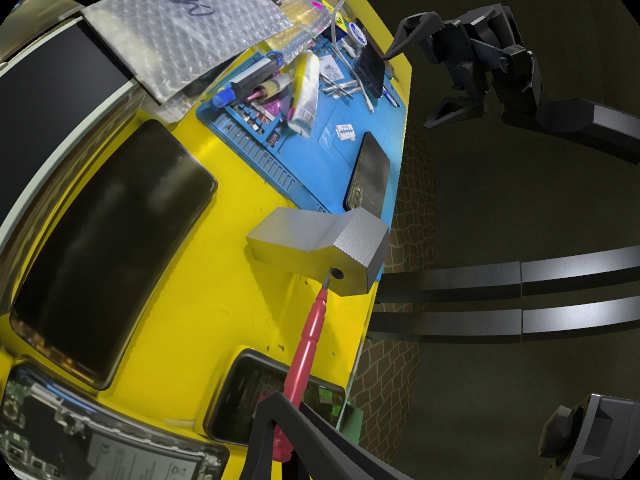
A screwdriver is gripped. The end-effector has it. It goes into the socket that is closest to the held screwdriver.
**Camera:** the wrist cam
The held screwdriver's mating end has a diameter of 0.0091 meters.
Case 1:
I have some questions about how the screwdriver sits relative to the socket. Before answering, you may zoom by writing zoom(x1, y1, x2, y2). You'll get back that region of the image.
zoom(290, 230, 390, 330)
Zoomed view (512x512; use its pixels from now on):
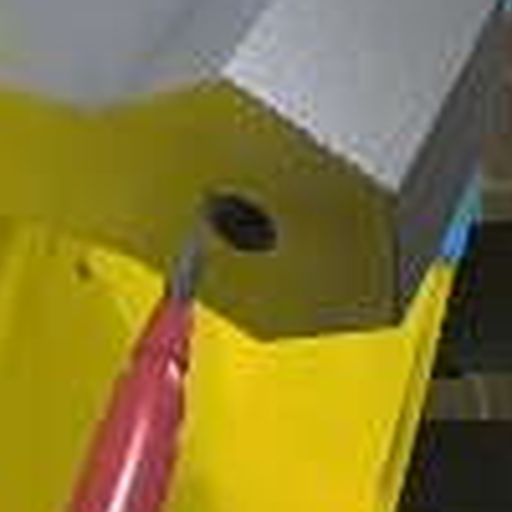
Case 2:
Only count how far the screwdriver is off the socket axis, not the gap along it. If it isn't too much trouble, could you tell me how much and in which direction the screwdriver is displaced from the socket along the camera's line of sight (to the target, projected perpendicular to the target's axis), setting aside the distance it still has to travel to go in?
6.8 mm toward the camera
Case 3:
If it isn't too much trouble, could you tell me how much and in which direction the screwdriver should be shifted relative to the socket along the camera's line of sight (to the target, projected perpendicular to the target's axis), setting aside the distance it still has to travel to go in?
6.8 mm away from the camera
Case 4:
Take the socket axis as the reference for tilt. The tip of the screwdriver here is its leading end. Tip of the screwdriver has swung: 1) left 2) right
1
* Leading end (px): [210, 185]
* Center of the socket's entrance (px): [240, 224]
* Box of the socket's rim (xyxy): [205, 194, 277, 253]
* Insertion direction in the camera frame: [0.48, -0.60, 0.64]
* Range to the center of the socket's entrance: 18.0 cm
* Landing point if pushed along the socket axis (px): [219, 172]
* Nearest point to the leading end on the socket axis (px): [232, 237]
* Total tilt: 15 degrees
